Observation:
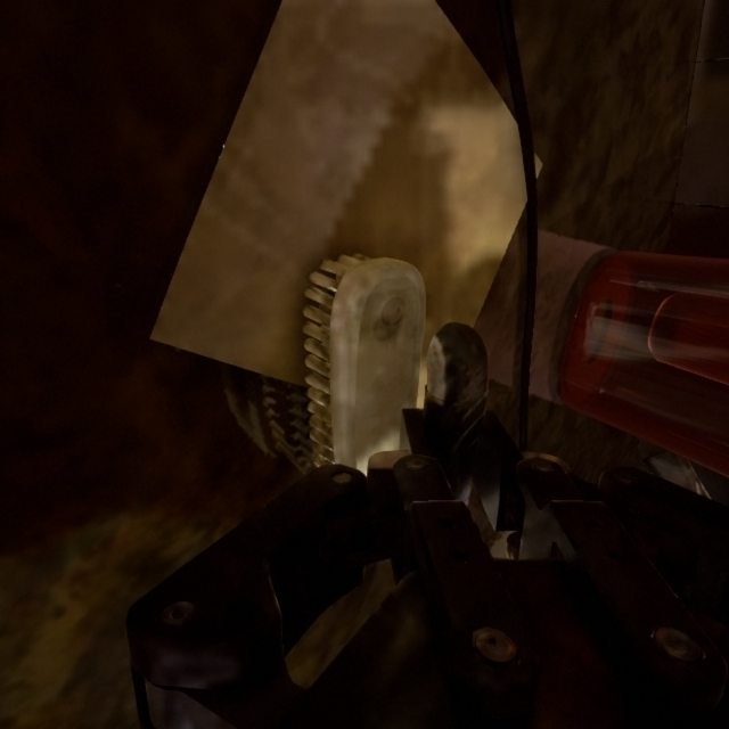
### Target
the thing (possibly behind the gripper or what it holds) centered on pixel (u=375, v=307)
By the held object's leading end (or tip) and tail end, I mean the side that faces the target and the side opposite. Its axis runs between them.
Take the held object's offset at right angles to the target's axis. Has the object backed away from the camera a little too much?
No

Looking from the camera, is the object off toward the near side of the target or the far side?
Near side

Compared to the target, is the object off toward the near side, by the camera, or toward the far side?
Toward the near side, 3.6 mm.

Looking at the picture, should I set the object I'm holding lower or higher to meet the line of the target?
higher

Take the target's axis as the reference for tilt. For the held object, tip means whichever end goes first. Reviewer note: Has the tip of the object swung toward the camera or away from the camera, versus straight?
The tip has swung 2° away from the camera.

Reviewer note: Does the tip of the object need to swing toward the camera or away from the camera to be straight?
The tip needs to swing 2° toward the camera.

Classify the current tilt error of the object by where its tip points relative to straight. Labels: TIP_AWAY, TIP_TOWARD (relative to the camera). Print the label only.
TIP_AWAY
